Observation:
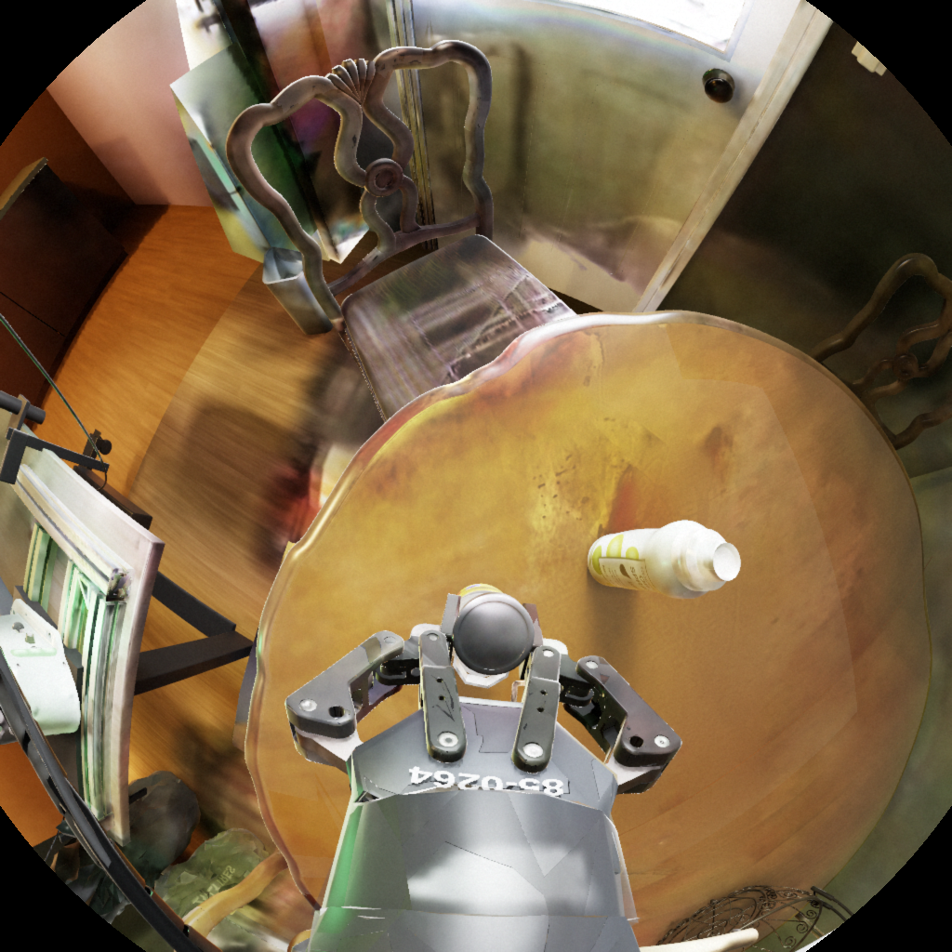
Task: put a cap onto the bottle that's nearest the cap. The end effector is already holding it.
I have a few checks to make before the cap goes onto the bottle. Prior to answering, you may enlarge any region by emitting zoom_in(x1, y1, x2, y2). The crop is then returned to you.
zoom_in(420, 530, 630, 740)
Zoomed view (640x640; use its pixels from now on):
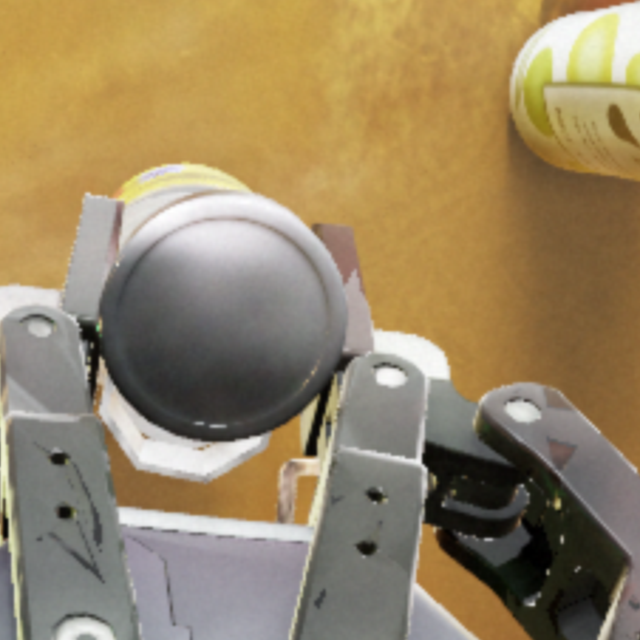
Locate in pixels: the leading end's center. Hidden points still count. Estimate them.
(219, 301)
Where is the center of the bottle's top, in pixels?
(190, 399)
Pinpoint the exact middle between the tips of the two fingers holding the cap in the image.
(214, 256)
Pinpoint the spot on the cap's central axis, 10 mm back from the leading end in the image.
(221, 313)
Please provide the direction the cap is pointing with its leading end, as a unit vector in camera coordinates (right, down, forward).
[0.01, 0.20, 0.98]
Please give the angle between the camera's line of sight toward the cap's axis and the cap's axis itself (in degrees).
10.7
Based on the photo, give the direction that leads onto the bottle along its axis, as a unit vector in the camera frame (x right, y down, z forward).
[0.00, 0.20, 0.98]
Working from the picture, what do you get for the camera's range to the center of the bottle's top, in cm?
20.4 cm
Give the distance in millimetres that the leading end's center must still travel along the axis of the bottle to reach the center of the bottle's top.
10 mm
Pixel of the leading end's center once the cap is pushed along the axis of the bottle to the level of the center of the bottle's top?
(216, 290)
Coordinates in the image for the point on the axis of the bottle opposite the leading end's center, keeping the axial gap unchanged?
(192, 415)
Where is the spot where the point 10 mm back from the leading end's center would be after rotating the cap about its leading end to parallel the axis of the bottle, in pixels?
(222, 313)
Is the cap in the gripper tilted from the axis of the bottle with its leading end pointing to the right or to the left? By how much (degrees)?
0.5° right
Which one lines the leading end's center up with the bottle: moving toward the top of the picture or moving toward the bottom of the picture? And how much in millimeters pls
18 mm down
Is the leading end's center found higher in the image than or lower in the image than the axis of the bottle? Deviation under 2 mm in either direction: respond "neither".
Higher
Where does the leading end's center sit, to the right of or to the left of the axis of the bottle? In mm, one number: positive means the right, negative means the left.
4
